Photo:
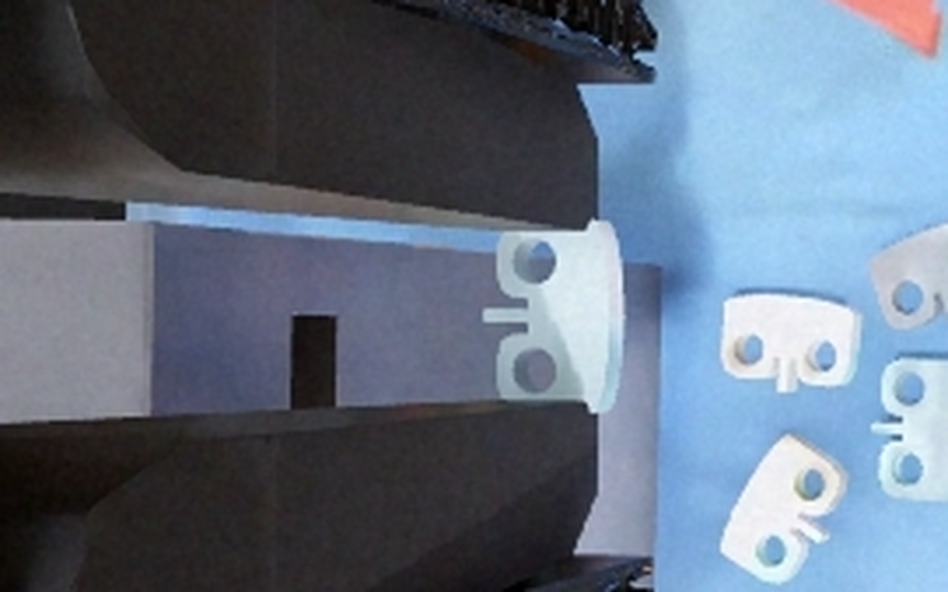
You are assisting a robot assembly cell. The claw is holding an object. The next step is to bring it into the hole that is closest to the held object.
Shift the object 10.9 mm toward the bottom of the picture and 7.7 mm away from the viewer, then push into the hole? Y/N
No. Tilt the object's rear end 6° toward the viewer, pivoting on its leading end. Then make that move, and push it straight in.
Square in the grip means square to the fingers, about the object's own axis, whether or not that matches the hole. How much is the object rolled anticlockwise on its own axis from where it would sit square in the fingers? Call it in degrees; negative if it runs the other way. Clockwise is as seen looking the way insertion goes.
0
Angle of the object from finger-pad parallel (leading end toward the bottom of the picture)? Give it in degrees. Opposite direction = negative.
0
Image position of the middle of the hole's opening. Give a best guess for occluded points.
(312, 421)
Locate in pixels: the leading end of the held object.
(491, 315)
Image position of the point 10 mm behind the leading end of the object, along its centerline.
(593, 316)
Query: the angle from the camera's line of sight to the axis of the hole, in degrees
52
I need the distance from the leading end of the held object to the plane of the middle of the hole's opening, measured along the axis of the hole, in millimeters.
24.9
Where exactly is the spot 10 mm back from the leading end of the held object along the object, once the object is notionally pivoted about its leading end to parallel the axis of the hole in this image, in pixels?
(587, 317)
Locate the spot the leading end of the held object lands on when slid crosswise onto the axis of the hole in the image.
(534, 429)
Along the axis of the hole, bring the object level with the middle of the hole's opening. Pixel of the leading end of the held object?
(263, 310)
